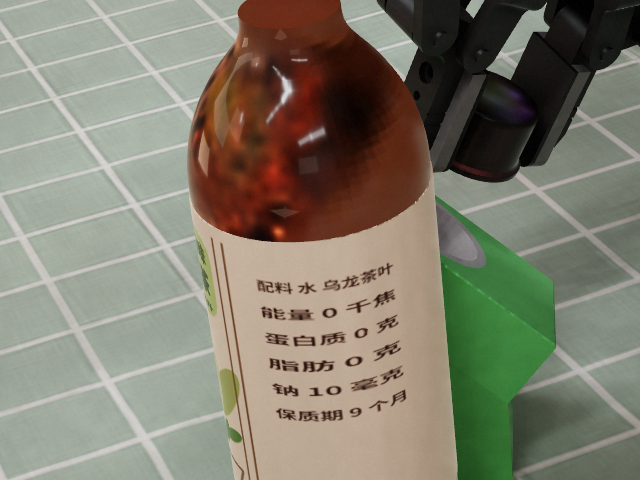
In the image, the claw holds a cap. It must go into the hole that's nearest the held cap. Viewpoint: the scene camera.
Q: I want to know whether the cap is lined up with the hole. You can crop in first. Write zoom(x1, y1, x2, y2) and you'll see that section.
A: zoom(290, 60, 540, 310)
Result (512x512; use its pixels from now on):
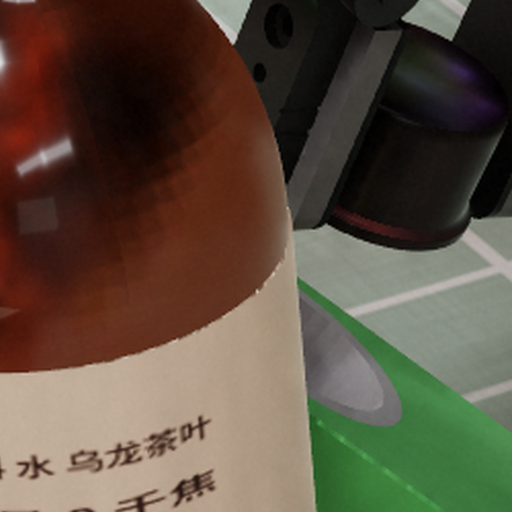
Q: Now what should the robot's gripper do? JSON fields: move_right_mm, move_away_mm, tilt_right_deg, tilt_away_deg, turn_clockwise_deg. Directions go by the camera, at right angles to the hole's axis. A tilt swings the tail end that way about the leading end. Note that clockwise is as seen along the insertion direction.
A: {"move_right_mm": 5.2, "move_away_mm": -3.7, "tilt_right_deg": 11, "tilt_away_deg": 14, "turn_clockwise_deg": 0}
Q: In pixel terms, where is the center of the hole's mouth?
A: (289, 331)
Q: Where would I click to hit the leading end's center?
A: (363, 183)
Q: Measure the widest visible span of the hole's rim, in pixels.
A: 236 px
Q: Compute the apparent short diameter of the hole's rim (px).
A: 68 px
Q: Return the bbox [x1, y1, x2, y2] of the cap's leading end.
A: [260, 117, 466, 252]
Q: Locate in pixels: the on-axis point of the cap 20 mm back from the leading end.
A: (416, 75)
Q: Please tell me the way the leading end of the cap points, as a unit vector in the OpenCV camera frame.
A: [-0.34, 0.77, 0.54]
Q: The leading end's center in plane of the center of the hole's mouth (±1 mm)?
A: no
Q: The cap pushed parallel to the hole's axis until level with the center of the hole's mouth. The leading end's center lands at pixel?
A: (267, 304)
